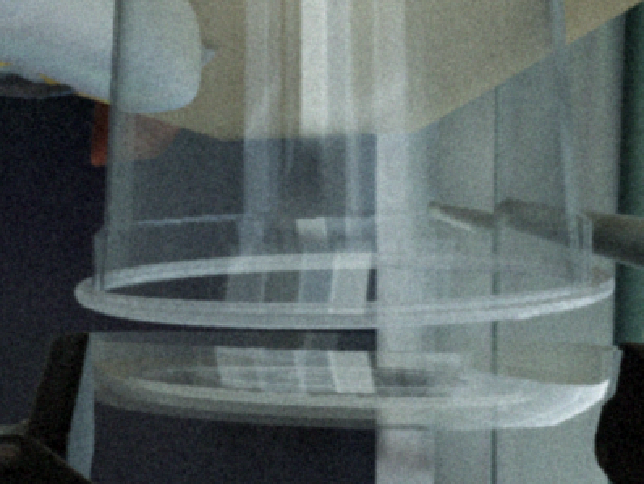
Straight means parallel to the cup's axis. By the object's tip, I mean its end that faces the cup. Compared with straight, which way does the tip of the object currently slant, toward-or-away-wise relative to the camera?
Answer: Away from the camera
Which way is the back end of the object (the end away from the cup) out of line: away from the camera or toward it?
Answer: Toward it
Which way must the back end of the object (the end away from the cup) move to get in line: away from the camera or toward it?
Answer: Away from the camera
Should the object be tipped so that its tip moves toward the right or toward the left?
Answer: Its tip should move toward the left.
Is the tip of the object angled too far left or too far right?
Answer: Too far right
